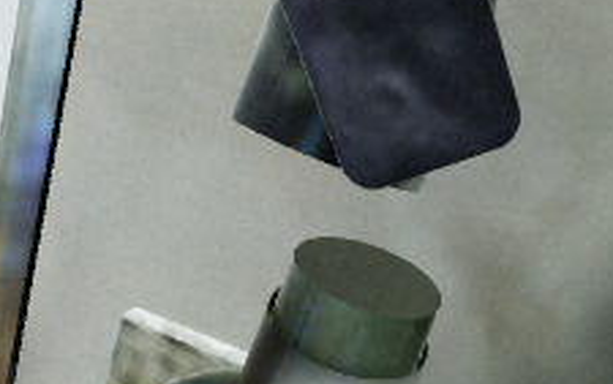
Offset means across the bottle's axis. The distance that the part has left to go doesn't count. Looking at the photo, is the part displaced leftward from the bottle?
Yes
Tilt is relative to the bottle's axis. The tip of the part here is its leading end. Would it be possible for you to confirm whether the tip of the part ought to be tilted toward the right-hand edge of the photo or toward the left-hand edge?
It ought to be tilted toward the right-hand edge.
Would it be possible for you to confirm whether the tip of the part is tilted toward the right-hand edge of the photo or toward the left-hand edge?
It is tilted toward the left-hand edge.
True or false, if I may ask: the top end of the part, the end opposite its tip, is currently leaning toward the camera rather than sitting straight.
False
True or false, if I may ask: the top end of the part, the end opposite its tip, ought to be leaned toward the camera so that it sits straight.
True
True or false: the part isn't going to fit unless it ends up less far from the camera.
False
